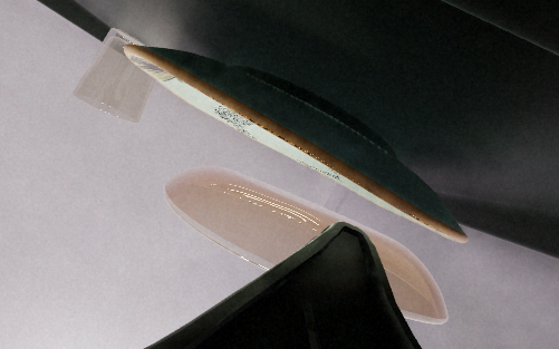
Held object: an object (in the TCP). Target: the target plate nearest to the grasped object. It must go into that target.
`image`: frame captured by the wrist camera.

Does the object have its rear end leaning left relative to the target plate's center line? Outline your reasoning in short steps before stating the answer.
Leading end at (303, 199)
20 mm back along its center line: (290, 231)
If it were straight, that would be at (286, 229)
The difference has a component of 3.4 px right
At about 1.73 px/mm, that's 3.4 / 1.73 = 2.0 mm
Its rear end leans asin(2.0 / 20) = 6° that way, so its leading end points left
=> no
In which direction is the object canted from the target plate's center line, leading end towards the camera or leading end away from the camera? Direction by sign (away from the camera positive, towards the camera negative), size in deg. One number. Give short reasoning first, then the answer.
If it were straight, the object would be seen about 96° from end-on
It's seen about 92° from end-on
Its rear end leans 96 - 92 = 4° towards the camera, so its leading end points away from the camera
=> +4
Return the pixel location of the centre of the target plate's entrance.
(285, 147)
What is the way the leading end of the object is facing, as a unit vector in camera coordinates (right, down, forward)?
[0.39, -0.92, 0.03]
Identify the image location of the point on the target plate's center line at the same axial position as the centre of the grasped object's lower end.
(268, 177)
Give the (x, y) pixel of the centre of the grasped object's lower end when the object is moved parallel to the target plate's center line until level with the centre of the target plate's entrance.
(322, 164)
